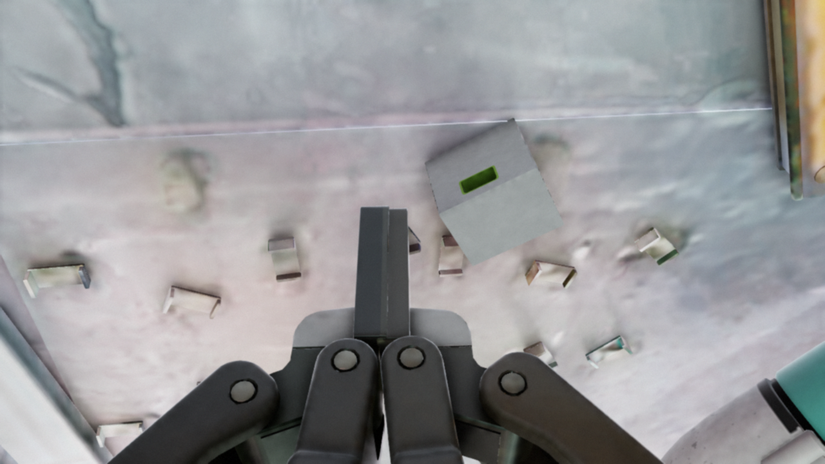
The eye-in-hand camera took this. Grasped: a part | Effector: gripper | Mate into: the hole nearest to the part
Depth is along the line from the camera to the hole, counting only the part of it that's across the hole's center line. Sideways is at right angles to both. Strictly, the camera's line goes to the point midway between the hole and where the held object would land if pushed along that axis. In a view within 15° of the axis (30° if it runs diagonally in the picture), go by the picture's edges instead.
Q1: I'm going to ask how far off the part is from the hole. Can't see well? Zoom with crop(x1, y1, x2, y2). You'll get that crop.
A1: crop(260, 30, 560, 330)
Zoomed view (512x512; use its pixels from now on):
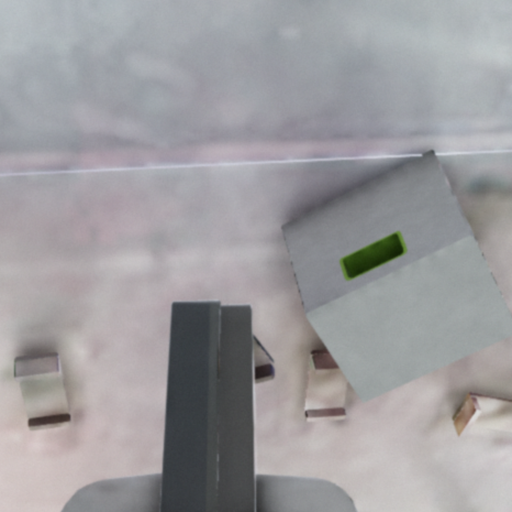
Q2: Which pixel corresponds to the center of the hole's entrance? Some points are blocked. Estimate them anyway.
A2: [373, 256]
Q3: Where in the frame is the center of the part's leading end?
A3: [251, 375]
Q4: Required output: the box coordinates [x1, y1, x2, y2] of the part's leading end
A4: [227, 359, 275, 391]
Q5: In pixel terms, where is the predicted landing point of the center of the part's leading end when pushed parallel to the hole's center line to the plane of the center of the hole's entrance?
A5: [256, 382]
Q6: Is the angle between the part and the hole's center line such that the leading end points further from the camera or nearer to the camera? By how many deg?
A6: Further, 8°
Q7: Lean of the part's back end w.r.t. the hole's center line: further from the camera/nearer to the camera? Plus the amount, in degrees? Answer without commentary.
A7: Nearer, 8°
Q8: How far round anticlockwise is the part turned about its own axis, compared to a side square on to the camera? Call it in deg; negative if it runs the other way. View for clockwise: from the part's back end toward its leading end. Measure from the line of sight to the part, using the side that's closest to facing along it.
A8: -32
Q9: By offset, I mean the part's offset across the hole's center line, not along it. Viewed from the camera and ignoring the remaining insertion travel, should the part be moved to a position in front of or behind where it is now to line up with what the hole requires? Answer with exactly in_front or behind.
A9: behind
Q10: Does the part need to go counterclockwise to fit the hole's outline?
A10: Yes
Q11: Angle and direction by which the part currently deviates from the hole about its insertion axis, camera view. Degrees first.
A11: 13° clockwise
